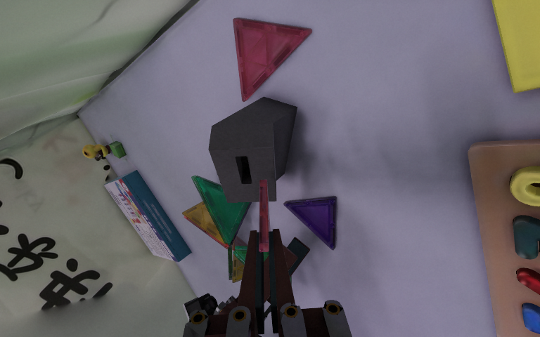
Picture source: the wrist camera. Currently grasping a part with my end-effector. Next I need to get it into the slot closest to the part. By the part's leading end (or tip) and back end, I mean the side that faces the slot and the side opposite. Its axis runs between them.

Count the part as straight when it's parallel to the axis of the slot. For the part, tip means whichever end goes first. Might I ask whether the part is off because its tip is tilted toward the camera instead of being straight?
Yes
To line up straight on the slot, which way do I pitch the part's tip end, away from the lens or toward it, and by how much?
Away from the lens, 22°
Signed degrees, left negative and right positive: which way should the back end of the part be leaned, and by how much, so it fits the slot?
-4°
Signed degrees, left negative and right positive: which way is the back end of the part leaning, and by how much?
+4°
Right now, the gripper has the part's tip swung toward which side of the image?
Left
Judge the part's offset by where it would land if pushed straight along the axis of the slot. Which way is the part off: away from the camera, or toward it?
toward
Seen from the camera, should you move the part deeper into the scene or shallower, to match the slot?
Deeper
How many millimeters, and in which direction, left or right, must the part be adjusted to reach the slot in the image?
15 mm, left
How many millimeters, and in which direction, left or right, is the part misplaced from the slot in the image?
15 mm, right
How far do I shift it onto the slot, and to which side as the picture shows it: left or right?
15 mm to the left
